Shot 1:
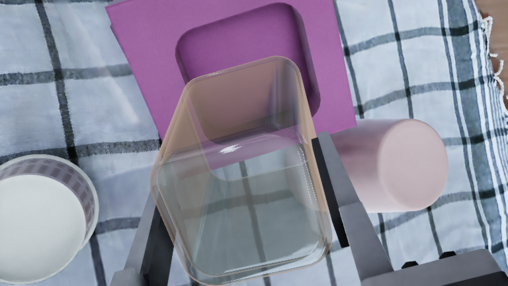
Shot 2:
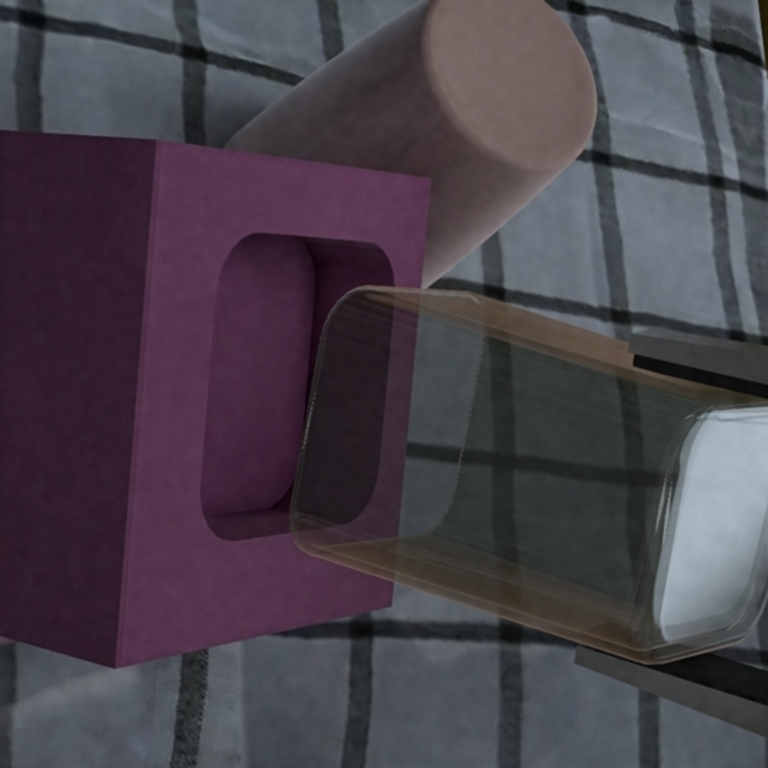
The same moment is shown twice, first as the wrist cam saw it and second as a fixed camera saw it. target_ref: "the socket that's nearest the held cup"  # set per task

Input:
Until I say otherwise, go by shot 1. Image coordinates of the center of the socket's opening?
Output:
(250, 78)
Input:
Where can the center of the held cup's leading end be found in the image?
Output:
(251, 123)
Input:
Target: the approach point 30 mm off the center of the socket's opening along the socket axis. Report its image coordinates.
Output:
(257, 97)
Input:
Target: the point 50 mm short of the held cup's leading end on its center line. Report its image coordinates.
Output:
(247, 163)
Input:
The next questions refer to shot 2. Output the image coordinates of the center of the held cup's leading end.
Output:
(391, 419)
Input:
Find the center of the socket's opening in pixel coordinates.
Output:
(303, 386)
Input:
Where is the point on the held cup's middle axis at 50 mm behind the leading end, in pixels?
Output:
(564, 475)
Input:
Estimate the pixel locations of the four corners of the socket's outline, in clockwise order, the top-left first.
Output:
(221, 229), (399, 243), (374, 520), (195, 547)
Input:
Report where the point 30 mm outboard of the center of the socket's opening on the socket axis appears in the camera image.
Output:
(411, 402)
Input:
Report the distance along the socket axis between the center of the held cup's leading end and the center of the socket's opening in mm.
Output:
12.3 mm
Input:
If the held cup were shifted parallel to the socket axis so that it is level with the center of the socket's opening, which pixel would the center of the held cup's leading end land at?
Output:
(350, 412)
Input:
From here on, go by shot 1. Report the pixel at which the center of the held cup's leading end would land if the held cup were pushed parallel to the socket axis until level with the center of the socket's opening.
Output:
(249, 114)
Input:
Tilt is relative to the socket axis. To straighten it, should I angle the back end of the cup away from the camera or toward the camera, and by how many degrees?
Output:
Away from the camera, 5 degrees
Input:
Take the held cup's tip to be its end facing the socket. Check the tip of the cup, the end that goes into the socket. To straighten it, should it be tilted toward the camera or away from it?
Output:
Toward the camera
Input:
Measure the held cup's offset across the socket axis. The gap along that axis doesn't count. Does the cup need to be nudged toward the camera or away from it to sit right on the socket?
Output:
Toward it
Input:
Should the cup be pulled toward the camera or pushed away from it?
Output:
pulled
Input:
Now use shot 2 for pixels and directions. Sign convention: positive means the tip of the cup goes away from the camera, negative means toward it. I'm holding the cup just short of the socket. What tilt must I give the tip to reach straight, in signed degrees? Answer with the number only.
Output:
-4
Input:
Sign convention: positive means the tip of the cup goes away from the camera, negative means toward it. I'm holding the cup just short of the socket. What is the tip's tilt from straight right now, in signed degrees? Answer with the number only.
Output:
4
